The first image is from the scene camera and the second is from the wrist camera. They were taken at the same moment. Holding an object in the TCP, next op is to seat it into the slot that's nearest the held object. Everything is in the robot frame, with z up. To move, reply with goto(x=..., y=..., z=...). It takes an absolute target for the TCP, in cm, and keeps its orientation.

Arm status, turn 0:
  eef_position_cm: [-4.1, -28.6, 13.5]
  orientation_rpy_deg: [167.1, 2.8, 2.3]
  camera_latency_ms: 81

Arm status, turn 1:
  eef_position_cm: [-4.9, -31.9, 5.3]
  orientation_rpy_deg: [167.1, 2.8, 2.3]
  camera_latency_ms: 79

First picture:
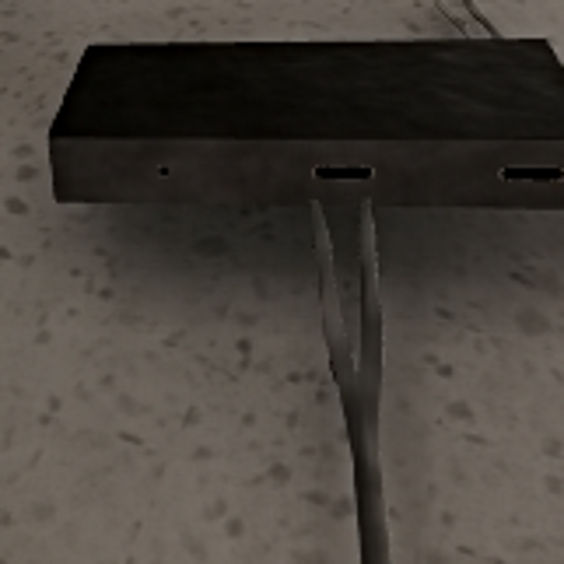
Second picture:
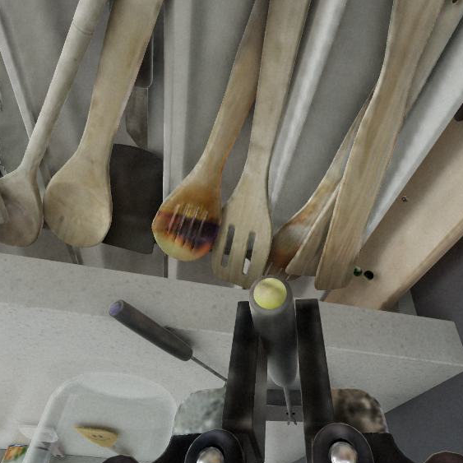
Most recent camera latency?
79 ms
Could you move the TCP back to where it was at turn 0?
goto(x=-4.1, y=-28.6, z=13.5)
